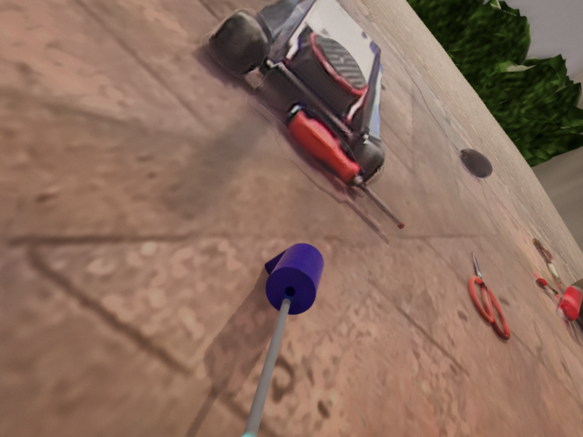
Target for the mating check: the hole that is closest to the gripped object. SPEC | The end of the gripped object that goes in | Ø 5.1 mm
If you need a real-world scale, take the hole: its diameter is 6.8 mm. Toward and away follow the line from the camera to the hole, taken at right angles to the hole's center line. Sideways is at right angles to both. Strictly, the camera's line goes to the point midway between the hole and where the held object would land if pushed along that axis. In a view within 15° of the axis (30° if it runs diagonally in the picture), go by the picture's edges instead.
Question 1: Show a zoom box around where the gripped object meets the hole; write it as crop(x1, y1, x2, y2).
crop(240, 240, 340, 340)
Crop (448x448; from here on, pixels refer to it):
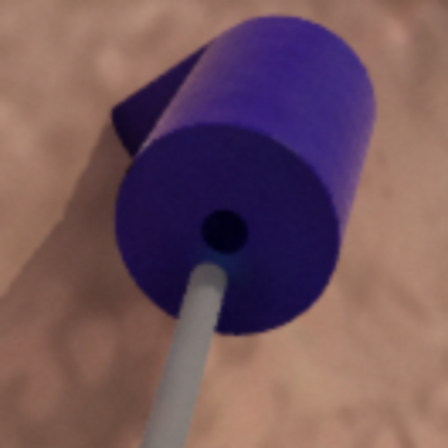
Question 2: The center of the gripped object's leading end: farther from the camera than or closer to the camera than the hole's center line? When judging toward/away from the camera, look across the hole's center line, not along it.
farther
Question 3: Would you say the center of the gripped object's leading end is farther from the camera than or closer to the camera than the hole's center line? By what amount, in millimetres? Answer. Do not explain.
6.3 mm farther
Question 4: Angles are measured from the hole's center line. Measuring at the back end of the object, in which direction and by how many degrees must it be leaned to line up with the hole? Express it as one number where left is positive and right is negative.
+5°
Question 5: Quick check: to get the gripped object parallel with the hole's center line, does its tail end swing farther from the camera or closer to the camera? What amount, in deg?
4 degrees closer
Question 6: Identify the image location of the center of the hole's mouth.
(224, 231)
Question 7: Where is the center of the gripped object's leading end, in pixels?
(209, 278)
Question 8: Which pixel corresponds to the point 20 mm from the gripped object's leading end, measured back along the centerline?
(185, 361)
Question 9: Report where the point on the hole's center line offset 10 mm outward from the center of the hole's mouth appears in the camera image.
(210, 263)
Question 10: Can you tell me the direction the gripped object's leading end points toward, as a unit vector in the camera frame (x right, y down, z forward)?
[0.14, -0.31, 0.94]
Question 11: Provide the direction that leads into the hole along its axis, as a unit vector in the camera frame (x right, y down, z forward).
[0.19, -0.22, 0.96]
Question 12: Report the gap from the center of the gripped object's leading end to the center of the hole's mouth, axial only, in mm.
2.8
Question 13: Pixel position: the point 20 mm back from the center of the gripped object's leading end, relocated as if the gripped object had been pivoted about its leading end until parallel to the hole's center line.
(177, 348)
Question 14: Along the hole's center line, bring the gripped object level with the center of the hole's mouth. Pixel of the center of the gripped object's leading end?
(212, 269)
